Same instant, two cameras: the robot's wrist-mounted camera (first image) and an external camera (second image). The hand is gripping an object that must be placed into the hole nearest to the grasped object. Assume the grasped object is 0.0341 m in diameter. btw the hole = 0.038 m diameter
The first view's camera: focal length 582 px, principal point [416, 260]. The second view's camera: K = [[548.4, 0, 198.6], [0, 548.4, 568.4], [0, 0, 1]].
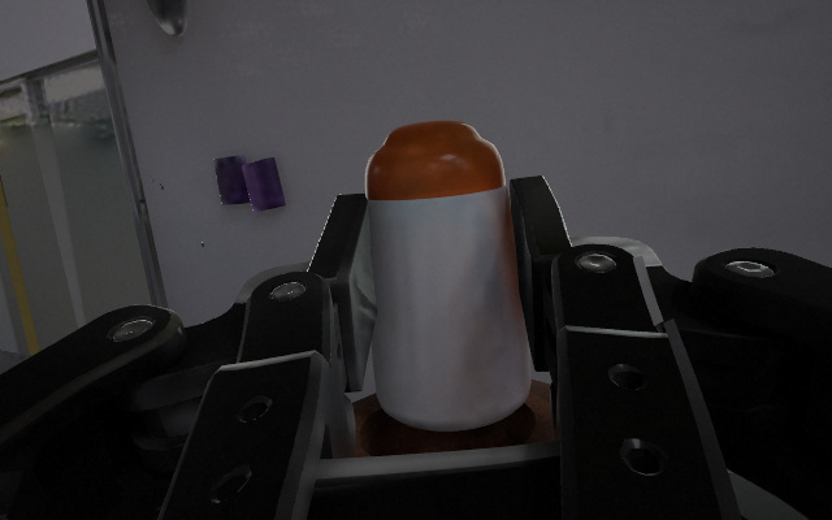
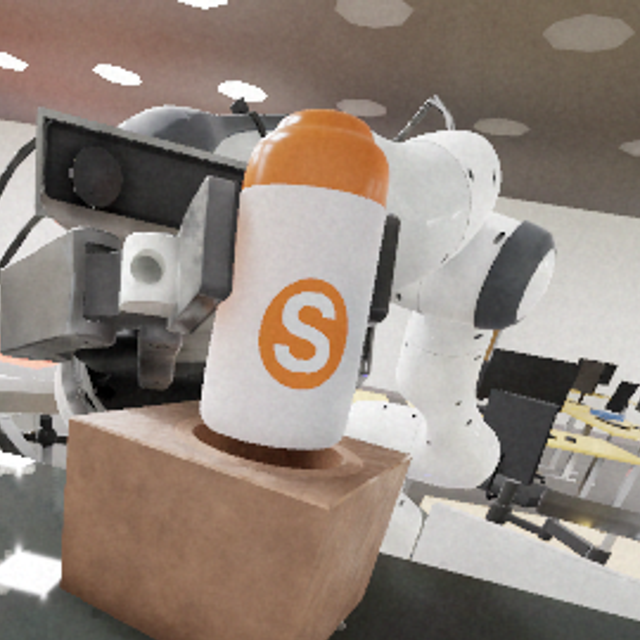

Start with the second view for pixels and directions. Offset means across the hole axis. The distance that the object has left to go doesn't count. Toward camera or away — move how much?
5.1 mm away from the camera.
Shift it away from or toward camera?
Away
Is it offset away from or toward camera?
Toward
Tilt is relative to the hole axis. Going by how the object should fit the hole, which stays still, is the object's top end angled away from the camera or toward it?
The top end is angled 2 degrees away from the camera.
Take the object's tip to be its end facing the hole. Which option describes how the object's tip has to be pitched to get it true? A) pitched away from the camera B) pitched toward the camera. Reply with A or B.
A
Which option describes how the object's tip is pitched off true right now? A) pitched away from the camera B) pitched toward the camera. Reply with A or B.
B
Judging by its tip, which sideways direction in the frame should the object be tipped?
Left
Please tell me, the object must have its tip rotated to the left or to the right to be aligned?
To the left.
